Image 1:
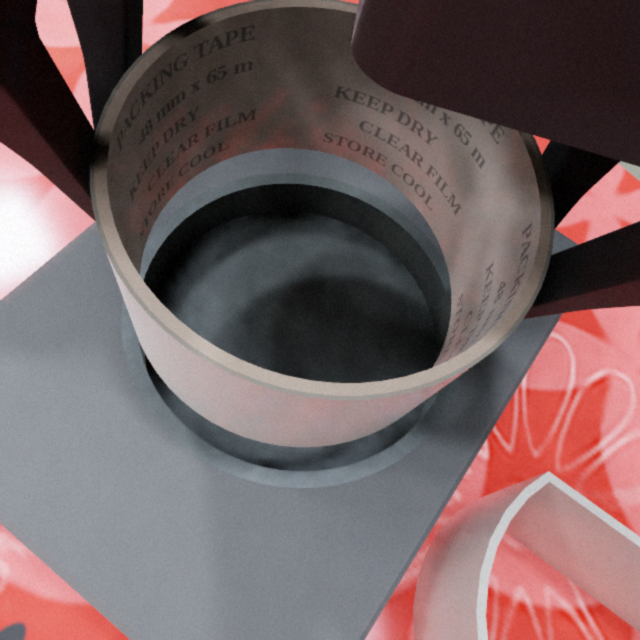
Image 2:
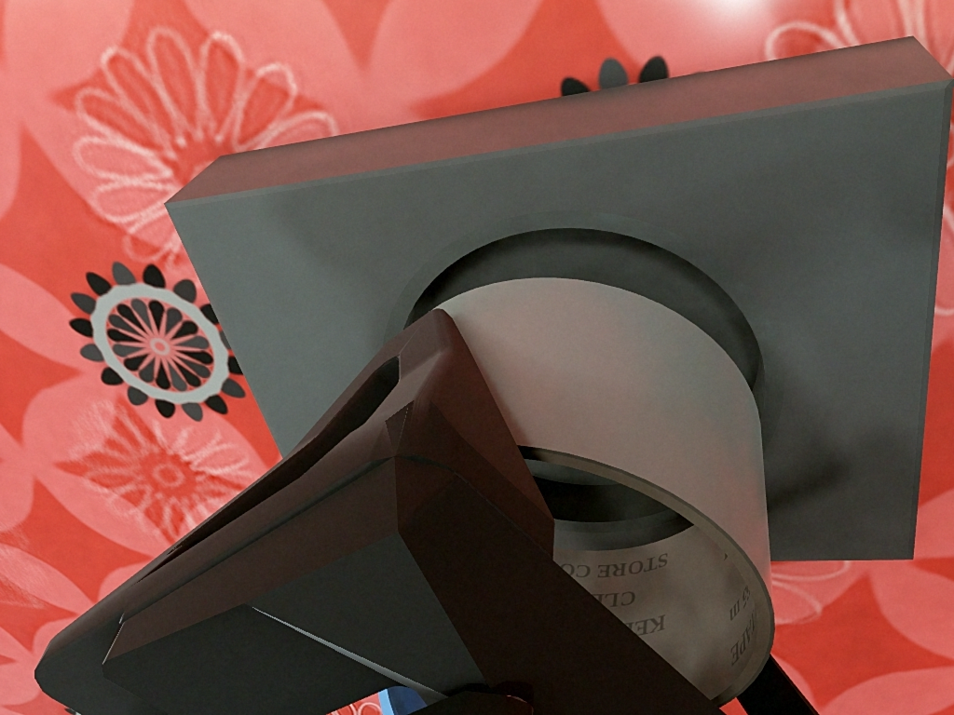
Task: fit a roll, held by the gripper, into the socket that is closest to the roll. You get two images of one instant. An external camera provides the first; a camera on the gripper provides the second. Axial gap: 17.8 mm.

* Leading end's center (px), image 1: (301,278)
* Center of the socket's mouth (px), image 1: (300,311)
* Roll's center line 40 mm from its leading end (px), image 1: (330,187)
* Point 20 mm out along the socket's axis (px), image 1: (309,276)
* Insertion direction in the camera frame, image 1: [-0.14, 0.42, 0.90]
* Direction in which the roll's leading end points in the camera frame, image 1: [-0.16, 0.36, 0.92]
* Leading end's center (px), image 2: (562,436)
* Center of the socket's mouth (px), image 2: (573,393)
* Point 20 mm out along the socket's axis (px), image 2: (565,448)
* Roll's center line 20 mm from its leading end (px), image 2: (548,505)
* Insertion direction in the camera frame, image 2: [0.19, -0.57, 0.80]
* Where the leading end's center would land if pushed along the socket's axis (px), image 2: (569,388)
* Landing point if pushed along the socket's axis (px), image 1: (294,309)
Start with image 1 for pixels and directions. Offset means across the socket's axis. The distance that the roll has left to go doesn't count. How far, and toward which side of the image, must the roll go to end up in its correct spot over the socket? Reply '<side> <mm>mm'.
right 1.7mm
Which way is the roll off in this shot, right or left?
It's off to the left.
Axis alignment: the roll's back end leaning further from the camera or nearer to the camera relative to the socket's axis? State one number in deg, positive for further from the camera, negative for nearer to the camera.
-4
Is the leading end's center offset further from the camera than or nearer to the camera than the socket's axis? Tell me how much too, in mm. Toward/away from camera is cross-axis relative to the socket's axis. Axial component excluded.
Further, 0.1 mm
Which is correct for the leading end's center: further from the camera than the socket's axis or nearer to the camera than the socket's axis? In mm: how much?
Further, 0.1 mm
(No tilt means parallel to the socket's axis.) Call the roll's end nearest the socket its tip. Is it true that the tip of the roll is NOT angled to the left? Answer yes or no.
no
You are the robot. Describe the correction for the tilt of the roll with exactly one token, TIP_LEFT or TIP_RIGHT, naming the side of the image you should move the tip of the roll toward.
TIP_RIGHT
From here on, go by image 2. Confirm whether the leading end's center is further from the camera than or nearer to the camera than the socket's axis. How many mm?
Nearer, 1.4 mm
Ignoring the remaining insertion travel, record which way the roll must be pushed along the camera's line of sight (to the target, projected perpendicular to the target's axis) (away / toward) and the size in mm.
Away, 1.4 mm
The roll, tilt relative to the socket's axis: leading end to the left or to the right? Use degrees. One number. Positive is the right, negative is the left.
1
